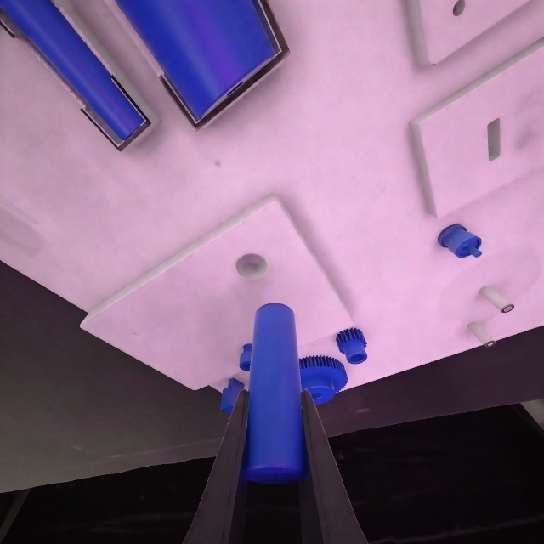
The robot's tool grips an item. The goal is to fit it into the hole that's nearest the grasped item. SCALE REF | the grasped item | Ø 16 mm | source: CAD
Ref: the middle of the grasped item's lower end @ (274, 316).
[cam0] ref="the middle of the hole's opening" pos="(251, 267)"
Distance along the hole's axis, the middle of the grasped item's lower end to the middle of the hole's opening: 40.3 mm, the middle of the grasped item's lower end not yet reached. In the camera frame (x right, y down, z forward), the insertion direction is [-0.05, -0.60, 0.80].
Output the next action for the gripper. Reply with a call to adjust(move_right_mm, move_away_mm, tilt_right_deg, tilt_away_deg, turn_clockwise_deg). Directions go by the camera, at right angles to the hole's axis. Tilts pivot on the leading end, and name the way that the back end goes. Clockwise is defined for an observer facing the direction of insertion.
adjust(-10.3, 4.3, 3, -1, 0)
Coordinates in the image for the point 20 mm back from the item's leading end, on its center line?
(274, 362)
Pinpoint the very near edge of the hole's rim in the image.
(251, 253)
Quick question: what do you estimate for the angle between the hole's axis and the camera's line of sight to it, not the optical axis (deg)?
35
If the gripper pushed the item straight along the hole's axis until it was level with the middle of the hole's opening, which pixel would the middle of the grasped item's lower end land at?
(270, 260)
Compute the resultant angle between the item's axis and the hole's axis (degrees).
3
